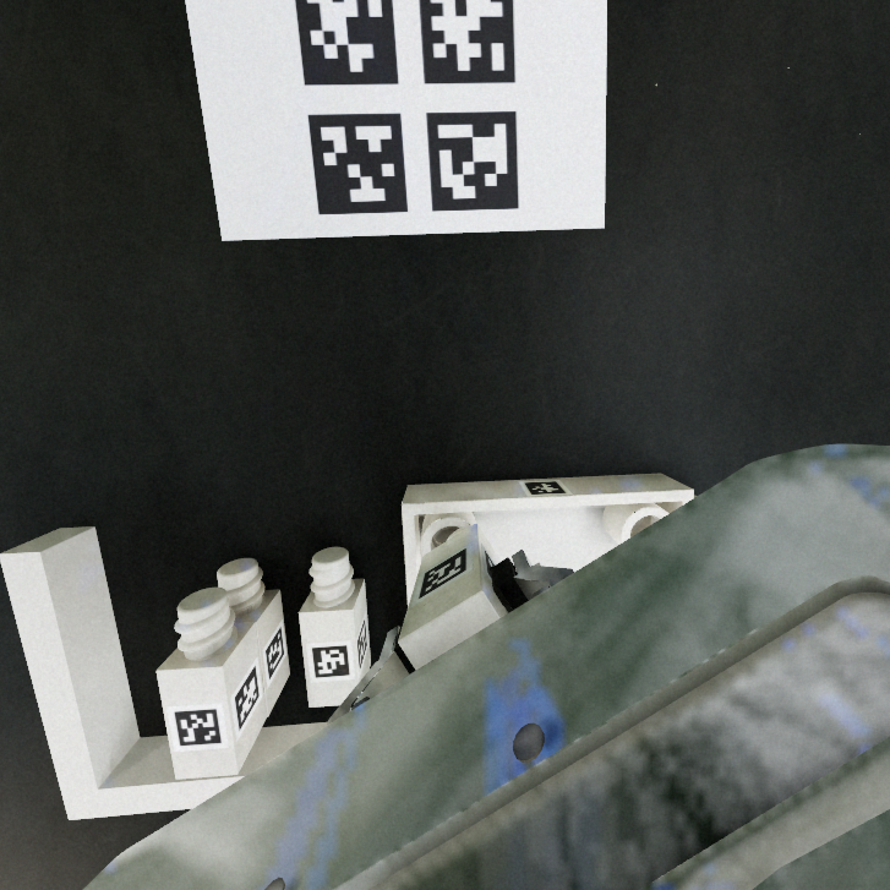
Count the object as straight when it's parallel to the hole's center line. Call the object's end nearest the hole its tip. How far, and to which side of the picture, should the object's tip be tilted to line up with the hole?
3° to the left
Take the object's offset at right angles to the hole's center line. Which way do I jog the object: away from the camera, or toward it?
away
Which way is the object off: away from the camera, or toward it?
toward
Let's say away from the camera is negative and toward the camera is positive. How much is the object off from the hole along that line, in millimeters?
+1 mm
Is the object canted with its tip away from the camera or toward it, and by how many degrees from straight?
Tip away from the camera, 7°
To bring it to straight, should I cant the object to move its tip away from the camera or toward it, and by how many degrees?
Tip toward the camera, 7°
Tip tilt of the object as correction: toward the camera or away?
As correction, the tip should be tilted 7° toward the camera.
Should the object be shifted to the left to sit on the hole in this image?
Yes
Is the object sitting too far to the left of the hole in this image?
No
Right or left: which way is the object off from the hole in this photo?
It's off to the right.
